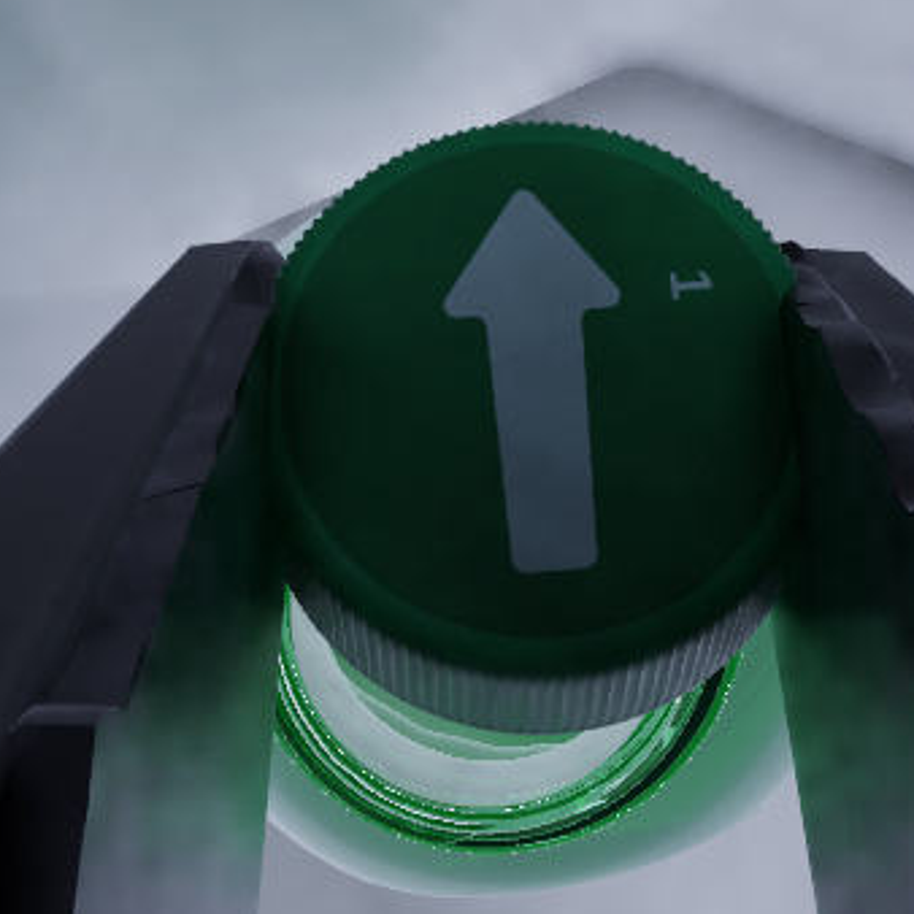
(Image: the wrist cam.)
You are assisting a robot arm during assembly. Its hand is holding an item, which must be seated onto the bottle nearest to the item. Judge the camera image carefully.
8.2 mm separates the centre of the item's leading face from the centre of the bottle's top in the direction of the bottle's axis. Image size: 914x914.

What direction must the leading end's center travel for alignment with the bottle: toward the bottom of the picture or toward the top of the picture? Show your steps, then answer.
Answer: Leading end at (534, 456), bottle at (480, 610)
Gap along the axis ≈ 8.2 mm
Pushed straight on, it lands at (537, 449)
Its miss has a component of 160.7 px toward the top of the picture
Scale that way ≈ 17.89 px/mm
Offset = 160.7 / 17.89 = 9.0 mm
So: Down
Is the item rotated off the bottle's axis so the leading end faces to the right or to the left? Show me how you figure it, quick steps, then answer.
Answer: Leading end at (534, 456)
10 mm back along its center line: (538, 395)
If it were straight, that would be at (531, 465)
The difference has a component of 6.1 px to the right
At about 19.78 px/mm, that's 6.1 / 19.78 = 0.3 mm
Its back end leans asin(0.3 / 10) = 2° that way, so its leading end points to the left
So: Left
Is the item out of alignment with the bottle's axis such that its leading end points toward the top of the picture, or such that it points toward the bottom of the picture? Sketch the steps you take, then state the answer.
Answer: Leading end at (534, 456)
10 mm back along its center line: (538, 395)
If it were straight, that would be at (531, 465)
The difference has a component of 68.9 px toward the top of the picture
At about 20.05 px/mm, that's 68.9 / 20.05 = 3.4 mm
Its back end leans asin(3.4 / 10) = 20° that way, so its leading end points toward the bottom of the picture
So: Down
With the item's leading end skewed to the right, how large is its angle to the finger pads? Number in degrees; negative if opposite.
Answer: -1
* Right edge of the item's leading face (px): (811, 459)
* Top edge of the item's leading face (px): (532, 200)
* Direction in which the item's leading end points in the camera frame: [0.00, 0.47, 0.88]
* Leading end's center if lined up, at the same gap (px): (475, 625)
